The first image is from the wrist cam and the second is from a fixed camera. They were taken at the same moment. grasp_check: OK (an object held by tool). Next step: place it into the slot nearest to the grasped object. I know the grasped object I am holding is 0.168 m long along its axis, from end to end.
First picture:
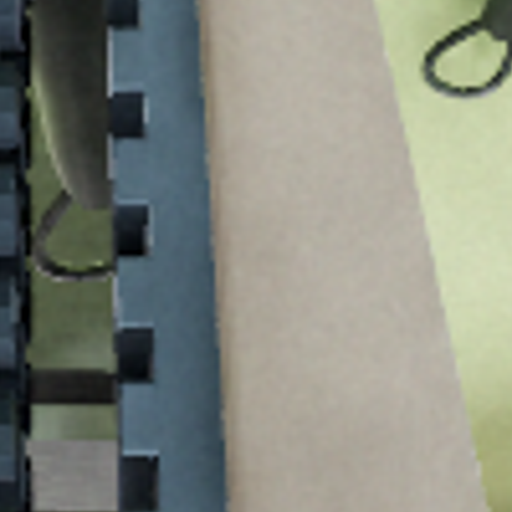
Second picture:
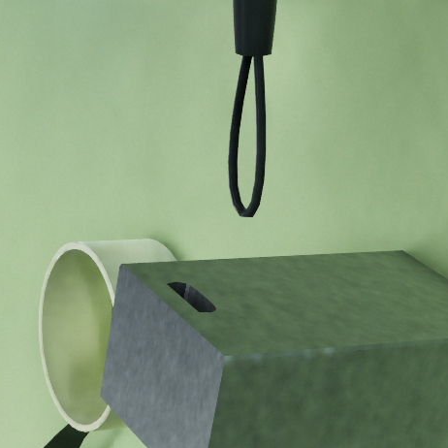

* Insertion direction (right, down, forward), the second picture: [-0.13, 0.89, 0.43]
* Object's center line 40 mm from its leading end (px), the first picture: (95, 84)
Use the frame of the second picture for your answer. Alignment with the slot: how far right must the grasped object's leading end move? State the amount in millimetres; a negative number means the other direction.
-5
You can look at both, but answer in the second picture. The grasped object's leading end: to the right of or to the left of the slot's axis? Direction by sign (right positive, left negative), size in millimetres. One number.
5
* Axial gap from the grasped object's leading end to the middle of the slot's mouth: 13 mm
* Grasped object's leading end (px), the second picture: (243, 217)
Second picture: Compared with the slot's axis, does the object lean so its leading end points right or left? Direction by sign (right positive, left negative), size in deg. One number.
6
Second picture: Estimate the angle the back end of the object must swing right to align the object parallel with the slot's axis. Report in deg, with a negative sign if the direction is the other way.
6
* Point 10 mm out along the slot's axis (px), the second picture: (204, 235)
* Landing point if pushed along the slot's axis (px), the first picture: (73, 331)
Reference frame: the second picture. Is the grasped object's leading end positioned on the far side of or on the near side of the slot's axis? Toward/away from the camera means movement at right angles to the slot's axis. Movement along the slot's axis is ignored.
Far side
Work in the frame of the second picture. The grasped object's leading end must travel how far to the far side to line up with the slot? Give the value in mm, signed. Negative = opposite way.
-3
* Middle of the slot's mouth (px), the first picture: (69, 387)
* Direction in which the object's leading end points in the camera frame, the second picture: [-0.02, 0.89, 0.46]
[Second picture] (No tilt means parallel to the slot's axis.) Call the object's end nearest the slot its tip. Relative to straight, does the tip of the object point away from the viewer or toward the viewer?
away
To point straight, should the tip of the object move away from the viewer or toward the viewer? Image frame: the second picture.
toward
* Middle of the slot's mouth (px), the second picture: (193, 296)
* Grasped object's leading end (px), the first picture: (79, 276)
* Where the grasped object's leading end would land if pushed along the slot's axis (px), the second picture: (229, 296)
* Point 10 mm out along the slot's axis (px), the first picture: (73, 348)
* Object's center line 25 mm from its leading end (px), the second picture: (256, 52)
